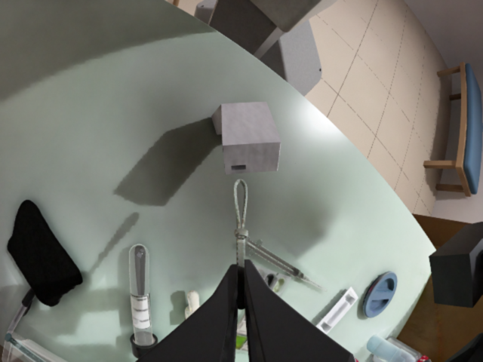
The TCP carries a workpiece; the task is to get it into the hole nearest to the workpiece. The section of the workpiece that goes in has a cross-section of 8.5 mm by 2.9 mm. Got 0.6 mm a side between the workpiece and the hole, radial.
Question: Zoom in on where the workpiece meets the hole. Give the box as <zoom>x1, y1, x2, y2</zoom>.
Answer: <zoom>180, 140, 280, 240</zoom>
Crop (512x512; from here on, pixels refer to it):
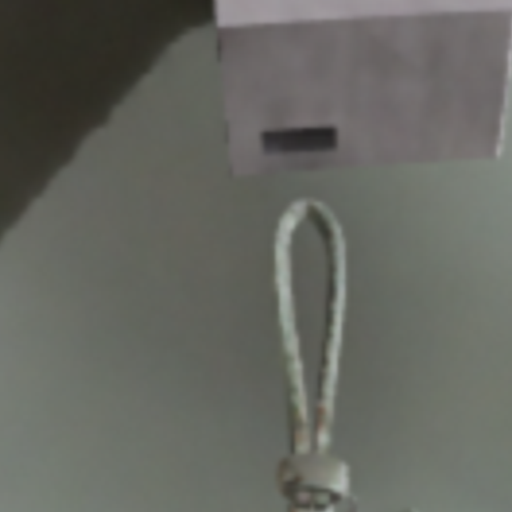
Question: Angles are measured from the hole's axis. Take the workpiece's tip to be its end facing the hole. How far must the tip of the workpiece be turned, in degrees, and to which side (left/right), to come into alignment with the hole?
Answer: 4 degrees, left
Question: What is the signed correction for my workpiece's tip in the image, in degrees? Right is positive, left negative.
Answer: -4°
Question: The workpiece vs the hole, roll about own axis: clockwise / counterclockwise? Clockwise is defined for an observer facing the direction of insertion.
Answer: Clockwise
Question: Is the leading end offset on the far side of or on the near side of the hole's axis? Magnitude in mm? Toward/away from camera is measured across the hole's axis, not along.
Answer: 5 mm to the far side
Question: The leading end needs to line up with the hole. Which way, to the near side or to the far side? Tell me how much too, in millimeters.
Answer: 5 mm to the near side
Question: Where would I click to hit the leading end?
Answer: (308, 208)
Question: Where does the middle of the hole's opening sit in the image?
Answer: (299, 140)
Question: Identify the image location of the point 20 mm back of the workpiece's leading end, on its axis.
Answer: (309, 331)
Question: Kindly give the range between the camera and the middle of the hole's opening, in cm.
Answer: 15.2 cm
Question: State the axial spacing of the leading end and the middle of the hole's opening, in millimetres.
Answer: 7
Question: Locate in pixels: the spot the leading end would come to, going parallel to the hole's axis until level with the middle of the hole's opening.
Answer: (303, 168)
